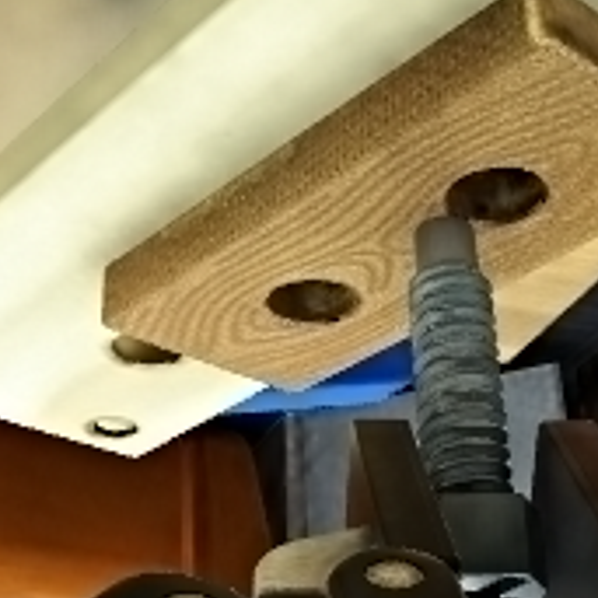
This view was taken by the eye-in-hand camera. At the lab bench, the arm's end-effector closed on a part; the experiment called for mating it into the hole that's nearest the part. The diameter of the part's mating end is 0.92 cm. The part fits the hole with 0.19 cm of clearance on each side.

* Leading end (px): (443, 231)
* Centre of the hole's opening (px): (496, 197)
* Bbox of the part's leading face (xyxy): [413, 213, 474, 248]
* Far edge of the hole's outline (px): (498, 223)
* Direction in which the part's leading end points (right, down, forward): [-0.02, -0.81, 0.58]
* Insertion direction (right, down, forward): [-0.03, -0.84, 0.54]
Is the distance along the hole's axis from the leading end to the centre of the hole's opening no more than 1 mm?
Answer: Yes
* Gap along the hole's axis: 0.4 mm
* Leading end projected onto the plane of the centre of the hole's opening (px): (443, 228)
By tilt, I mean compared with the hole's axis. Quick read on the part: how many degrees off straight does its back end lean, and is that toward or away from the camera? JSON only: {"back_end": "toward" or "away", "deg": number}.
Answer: {"back_end": "toward", "deg": 3}
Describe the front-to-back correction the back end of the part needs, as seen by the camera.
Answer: Leaning away from the camera
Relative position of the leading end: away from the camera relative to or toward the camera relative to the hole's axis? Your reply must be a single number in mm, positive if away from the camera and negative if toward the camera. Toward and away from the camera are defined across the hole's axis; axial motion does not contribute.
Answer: 6.4
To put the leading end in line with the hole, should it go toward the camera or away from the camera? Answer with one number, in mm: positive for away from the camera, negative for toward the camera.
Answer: -6.4
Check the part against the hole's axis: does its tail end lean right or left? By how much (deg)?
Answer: 0°
